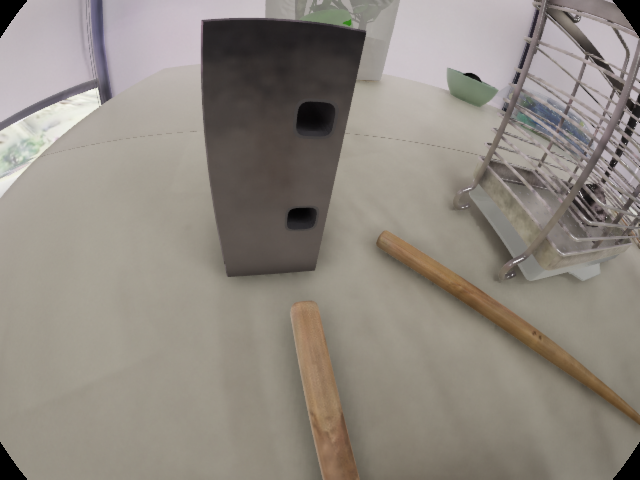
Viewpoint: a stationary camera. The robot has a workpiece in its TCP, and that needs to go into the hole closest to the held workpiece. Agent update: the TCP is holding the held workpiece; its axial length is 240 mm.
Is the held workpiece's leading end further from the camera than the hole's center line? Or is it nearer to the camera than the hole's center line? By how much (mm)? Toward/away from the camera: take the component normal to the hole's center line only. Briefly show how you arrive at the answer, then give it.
Leading end at [302, 305], hole at [301, 218]
Gap along the axis ≈ 26.3 mm
Pushed straight in, it lands at [289, 235]
Its miss has a component of 13.4 px further from the camera
Scale that way ≈ 2.18 px/mm
Offset = 13.4 / 2.18 = 6.1 mm
So: further, 6.1 mm

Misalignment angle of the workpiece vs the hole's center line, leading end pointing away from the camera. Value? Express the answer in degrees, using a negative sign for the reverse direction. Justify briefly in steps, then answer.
If it were straight, the workpiece would be seen about 62° from end-on
It's seen about 65° from end-on
Its rear end leans 65 - 62 = 3° further from the camera, so its leading end points nearer to the camera
So: -3

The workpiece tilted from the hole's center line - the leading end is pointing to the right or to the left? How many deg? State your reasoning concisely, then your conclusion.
Leading end at [302, 305]
30 mm back along its center line: [325, 416]
If it were straight, that would be at [327, 415]
The difference has a component of 2.2 px to the left
At about 4.4 px/mm, that's 2.2 / 4.4 = 0.5 mm
Its rear end leans asin(0.5 / 30) = 1° that way, so its leading end points to the right
So: right, 1 degree

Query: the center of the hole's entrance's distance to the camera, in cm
8.2 cm

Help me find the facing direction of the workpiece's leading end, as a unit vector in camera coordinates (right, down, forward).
[-0.20, -0.76, 0.62]

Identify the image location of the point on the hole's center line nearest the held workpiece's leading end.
[319, 289]
